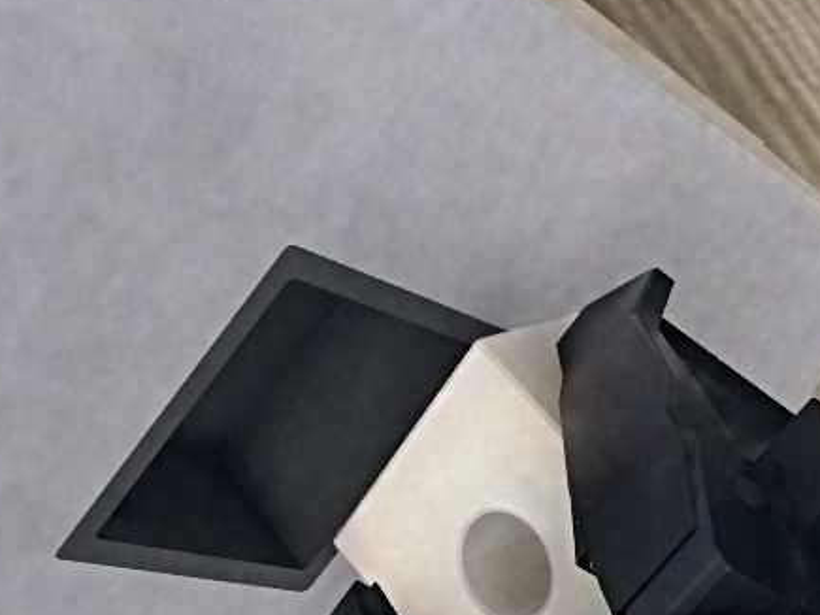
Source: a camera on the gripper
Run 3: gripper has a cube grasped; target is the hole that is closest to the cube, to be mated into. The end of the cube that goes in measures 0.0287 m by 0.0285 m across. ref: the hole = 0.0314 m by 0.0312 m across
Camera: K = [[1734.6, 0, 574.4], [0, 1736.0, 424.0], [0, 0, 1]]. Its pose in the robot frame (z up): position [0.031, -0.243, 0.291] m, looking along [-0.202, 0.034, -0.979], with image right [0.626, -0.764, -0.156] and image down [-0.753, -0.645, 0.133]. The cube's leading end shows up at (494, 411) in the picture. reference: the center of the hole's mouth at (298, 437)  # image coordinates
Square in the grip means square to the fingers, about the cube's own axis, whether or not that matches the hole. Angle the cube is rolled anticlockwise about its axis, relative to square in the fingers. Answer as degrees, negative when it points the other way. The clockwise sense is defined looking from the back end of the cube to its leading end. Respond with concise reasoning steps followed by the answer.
Across its leading end, its midline runs from (426, 506) to (568, 306)
Square in the fingers, that would run from (413, 510) to (580, 304)
So it's rolled about 9° anticlockwise
Answer: 9

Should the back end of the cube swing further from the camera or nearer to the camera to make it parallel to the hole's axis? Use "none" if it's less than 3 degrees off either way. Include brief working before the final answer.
If it were straight, the cube would be seen about 59° from end-on
It's seen about 71° from end-on
Its back end leans 71 - 59 = 12° further from the camera, so its leading end points nearer to the camera
Answer: nearer

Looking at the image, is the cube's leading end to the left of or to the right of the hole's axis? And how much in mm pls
right, 16.0 mm

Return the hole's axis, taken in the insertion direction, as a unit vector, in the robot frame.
[0.00, 0.89, -0.46]

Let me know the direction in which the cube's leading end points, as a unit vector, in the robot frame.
[0.08, 0.96, -0.28]

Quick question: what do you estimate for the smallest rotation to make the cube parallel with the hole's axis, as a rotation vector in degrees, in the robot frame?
[-11, 2, 4]

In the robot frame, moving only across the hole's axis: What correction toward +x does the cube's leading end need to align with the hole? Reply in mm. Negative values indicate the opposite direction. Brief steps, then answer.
Move to the right ≈ -16.0 mm, along [0.95, -0.15, -0.28]
Move further from the camera ≈ -1.3 mm, along [-0.32, -0.44, -0.84]
x: -16.0 × 0.95 + -1.3 × -0.32 = -14.8 mm
Answer: -14.8

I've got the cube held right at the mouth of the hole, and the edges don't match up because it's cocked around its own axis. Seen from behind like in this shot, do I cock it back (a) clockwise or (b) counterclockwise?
a

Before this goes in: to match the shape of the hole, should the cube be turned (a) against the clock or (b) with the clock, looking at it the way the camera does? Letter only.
b

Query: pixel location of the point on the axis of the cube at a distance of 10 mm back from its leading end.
(560, 485)

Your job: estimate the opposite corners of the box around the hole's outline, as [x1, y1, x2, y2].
[92, 276, 481, 570]

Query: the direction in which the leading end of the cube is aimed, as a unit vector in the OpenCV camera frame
[-0.64, -0.71, 0.29]

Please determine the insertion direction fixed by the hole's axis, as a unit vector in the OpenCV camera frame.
[-0.61, -0.63, 0.48]

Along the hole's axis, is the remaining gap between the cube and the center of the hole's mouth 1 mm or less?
no

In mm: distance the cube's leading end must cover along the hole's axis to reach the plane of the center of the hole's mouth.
11.7 mm

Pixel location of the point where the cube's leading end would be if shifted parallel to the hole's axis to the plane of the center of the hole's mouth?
(425, 337)
